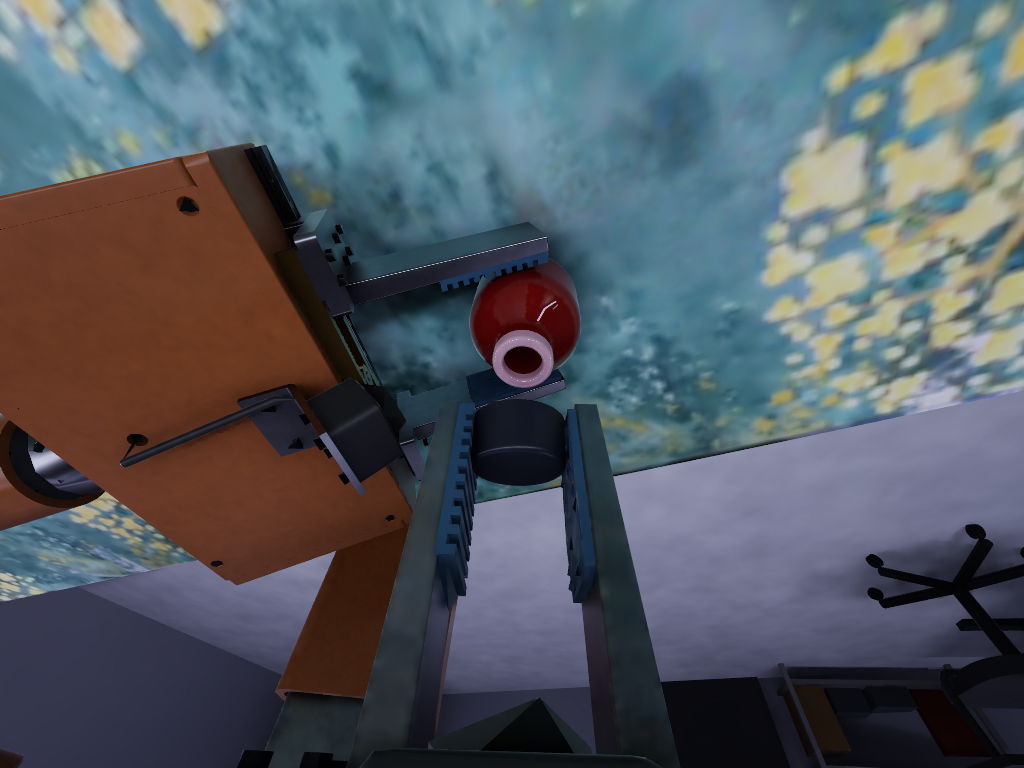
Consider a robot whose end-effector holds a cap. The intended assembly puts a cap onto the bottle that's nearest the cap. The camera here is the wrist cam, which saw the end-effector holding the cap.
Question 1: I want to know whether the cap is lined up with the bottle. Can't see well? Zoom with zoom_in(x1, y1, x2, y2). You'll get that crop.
zoom_in(420, 300, 630, 510)
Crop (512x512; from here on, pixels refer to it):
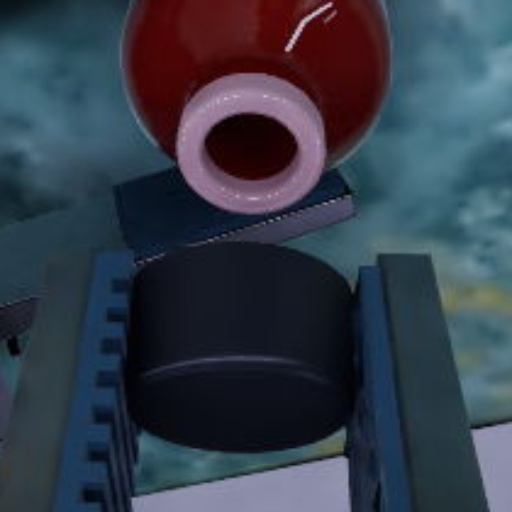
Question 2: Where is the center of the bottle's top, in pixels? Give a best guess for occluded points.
(249, 158)
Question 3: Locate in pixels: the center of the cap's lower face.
(240, 300)
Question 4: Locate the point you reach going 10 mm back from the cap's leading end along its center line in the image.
(238, 380)
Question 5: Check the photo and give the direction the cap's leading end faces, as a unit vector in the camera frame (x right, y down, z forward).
[0.03, -0.82, 0.57]
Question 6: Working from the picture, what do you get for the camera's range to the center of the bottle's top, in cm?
13.5 cm
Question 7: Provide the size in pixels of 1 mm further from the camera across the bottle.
5.6
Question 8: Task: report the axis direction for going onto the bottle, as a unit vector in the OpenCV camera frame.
[0.06, -0.62, 0.78]
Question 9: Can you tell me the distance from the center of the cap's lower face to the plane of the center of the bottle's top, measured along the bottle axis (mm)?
33 mm
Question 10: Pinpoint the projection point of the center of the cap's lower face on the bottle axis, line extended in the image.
(239, 319)
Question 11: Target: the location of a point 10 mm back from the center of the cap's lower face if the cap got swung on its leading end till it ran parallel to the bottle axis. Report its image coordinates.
(236, 365)
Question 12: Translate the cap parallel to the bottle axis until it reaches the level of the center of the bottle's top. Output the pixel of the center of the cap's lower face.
(250, 140)
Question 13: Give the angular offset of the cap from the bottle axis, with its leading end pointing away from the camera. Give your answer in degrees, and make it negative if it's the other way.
-16.6
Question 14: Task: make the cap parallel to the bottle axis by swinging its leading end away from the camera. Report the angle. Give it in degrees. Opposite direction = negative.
16.6
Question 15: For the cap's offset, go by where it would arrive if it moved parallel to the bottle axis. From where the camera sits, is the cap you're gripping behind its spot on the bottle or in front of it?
In front
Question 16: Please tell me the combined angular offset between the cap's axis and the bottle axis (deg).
16.7°
